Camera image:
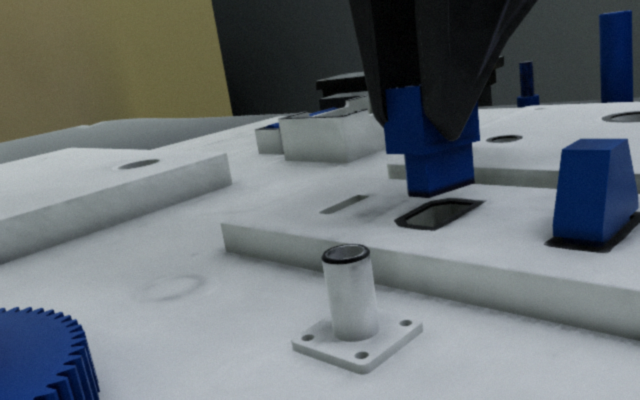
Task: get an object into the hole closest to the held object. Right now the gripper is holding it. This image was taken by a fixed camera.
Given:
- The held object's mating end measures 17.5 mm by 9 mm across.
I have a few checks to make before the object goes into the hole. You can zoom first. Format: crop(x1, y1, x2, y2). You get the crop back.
crop(330, 90, 520, 280)
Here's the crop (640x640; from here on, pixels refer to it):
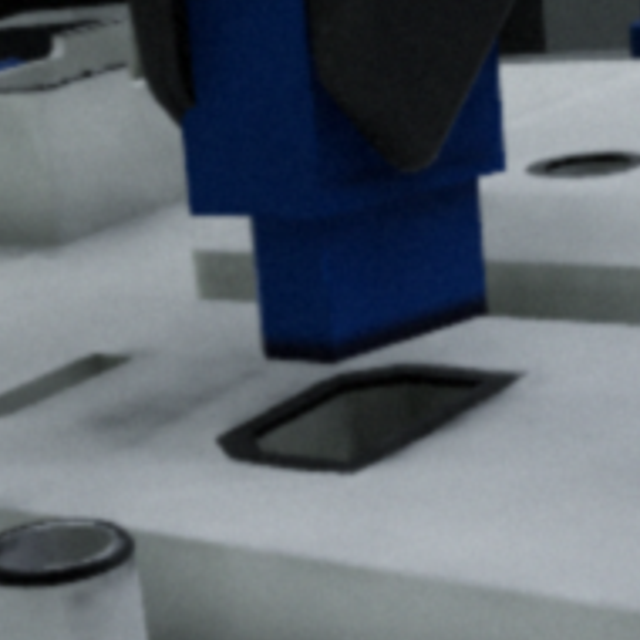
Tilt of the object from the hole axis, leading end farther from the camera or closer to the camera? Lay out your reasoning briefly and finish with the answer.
If it were straight, the object would be seen about 75° from end-on
It's seen about 79° from end-on
Its top leans 79 - 75 = 4° farther from the camera, so its leading end points closer to the camera
So: closer
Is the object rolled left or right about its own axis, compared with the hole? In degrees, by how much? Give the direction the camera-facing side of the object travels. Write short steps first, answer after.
Across its leading end, its midline runs from (312, 331) to (414, 338)
Matched to the hole, that would run from (308, 332) to (417, 336)
So it's rolled about 5° left
So: left, 5°
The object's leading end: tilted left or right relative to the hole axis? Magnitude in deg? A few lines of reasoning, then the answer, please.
Leading end at (362, 334)
10 mm back along its center line: (350, 194)
If it were straight, that would be at (348, 196)
The difference has a component of 2.6 px right
At about 14.63 px/mm, that's 2.6 / 14.63 = 0.2 mm
Its top leans asin(0.2 / 10) = 1° that way, so its leading end points left
So: left, 1°
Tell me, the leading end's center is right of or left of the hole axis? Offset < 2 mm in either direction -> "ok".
ok
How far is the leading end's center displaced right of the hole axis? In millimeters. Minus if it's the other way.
0.9
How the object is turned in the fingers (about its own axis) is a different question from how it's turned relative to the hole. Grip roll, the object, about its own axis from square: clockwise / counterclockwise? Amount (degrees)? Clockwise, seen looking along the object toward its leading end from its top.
clockwise, 8°
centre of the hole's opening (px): (357, 412)
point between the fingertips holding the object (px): (290, 127)
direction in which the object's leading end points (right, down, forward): [0.12, 0.98, 0.19]
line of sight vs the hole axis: 73°
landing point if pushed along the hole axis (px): (369, 404)
